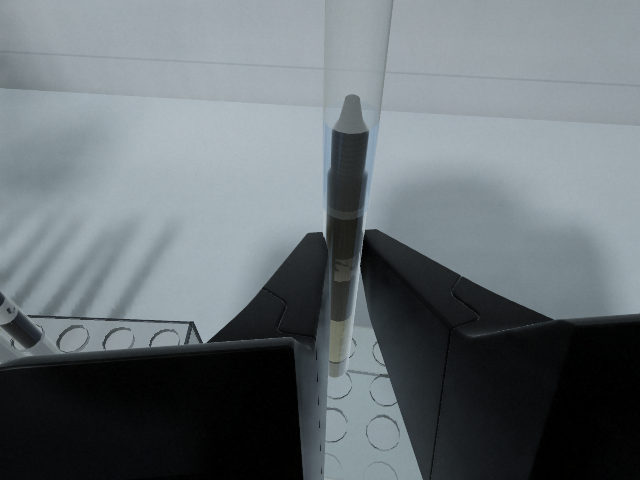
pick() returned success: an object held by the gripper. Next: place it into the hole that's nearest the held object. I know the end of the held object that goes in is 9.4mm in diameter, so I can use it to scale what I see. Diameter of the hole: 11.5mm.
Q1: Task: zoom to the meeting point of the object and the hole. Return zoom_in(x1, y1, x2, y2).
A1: zoom_in(280, 310, 390, 420)
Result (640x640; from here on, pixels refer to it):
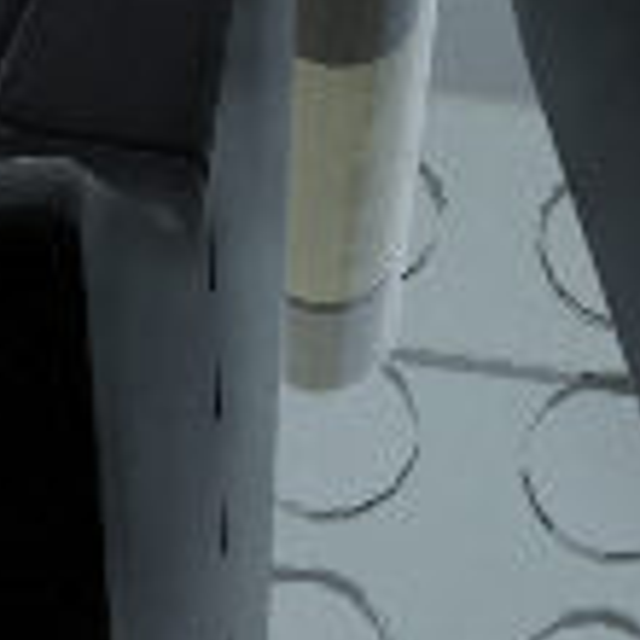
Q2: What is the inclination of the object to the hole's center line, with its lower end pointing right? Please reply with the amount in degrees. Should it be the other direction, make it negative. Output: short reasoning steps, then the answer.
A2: Lower end at (319, 328)
30 mm back along its center line: (334, 98)
If it were straight, that would be at (326, 100)
The difference has a component of 8.3 px right
At about 18.66 px/mm, that's 8.3 / 18.66 = 0.4 mm
Its upper end leans asin(0.4 / 30) = 1° that way, so its lower end points left
So: -1
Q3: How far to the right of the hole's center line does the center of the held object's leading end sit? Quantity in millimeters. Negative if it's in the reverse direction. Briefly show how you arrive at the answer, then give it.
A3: Lower end at (319, 328), hole at (327, 422)
Gap along the axis ≈ 11.2 mm
Pushed straight in, it lands at (317, 397)
Its miss has a component of 10.1 px left
Scale that way ≈ 15.25 px/mm
Offset = 10.1 / 15.25 = 0.7 mm
So: -0.7
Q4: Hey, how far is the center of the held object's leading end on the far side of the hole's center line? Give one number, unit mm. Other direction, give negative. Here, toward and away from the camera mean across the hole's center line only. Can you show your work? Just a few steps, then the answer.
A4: Lower end at (319, 328), hole at (327, 422)
Gap along the axis ≈ 11.2 mm
Pushed straight in, it lands at (317, 397)
Its miss has a component of 24.9 px to the far side
Scale that way ≈ 14.84 px/mm
Offset = 24.9 / 14.84 = 1.7 mm
So: 1.7
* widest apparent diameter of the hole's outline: 178 px
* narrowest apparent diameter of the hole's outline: 172 px
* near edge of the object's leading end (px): (317, 403)
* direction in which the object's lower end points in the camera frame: [0.00, 0.63, 0.78]
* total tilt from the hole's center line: 1 degree
